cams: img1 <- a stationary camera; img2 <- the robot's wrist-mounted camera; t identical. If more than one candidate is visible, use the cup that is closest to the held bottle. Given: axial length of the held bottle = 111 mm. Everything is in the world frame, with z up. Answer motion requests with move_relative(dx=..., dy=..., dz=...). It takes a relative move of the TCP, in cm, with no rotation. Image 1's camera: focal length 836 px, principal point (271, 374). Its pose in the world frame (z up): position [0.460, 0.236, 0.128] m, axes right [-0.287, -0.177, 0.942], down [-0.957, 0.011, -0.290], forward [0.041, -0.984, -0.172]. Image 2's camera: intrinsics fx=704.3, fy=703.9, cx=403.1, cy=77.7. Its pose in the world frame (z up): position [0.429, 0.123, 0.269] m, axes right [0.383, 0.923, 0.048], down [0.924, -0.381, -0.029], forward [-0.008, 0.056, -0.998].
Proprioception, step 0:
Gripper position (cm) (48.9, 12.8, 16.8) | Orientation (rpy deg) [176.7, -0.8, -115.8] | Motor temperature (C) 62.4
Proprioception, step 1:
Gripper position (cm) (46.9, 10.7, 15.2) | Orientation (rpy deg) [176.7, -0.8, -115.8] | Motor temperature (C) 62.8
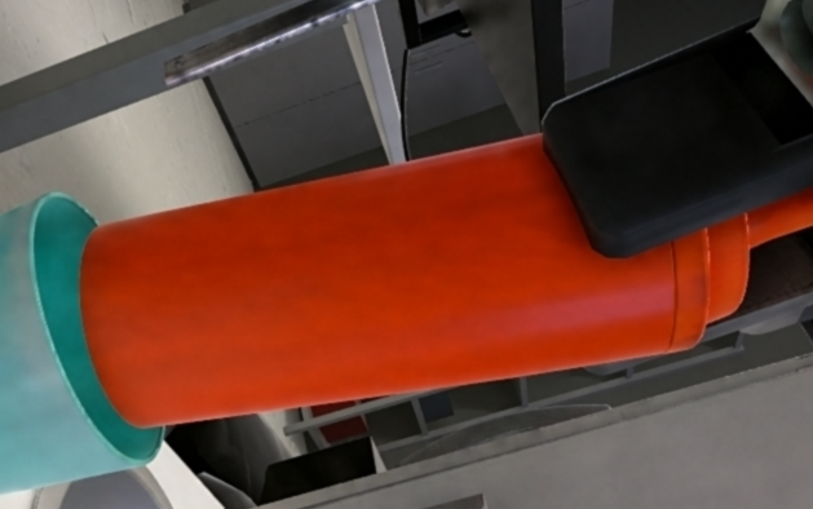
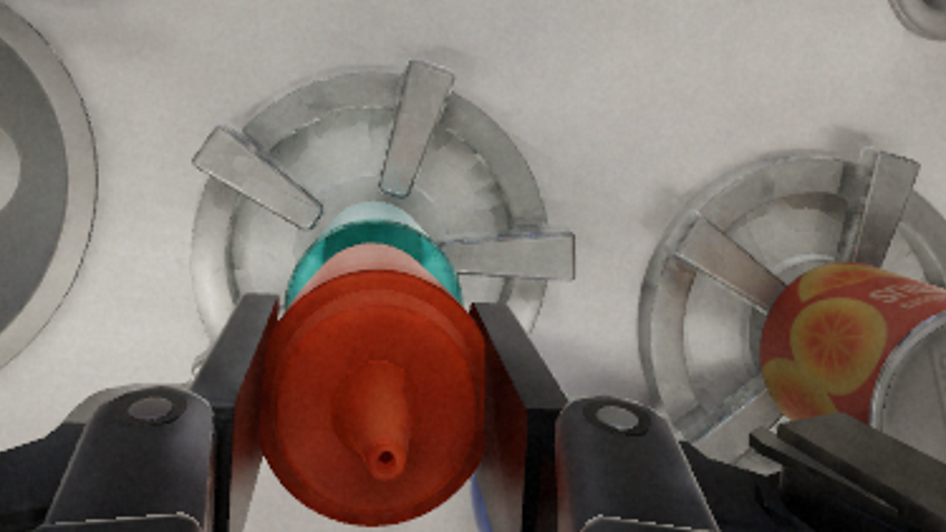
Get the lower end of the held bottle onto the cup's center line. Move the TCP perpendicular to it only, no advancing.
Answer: move_relative(dx=0.1, dy=0.0, dz=0.0)

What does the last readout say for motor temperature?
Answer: 62.8 C

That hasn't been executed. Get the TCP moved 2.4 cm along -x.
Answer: move_relative(dx=-2.4, dy=0.0, dz=0.0)

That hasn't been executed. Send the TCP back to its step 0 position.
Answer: move_relative(dx=2.0, dy=2.1, dz=1.6)
